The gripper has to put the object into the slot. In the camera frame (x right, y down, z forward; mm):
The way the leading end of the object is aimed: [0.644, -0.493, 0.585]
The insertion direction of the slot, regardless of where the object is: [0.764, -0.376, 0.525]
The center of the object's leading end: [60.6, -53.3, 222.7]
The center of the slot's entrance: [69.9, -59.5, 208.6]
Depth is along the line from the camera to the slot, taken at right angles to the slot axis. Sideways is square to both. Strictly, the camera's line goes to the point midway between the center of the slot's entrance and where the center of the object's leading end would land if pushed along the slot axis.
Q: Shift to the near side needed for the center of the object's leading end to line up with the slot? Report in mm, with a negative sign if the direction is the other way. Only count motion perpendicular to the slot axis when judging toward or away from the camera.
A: 17.4
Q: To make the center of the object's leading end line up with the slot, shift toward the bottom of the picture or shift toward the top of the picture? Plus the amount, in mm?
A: Up, 4.2 mm
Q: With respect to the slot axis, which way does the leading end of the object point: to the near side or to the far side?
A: Far side
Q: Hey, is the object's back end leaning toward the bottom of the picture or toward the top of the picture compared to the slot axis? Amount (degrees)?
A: Down, 8 degrees
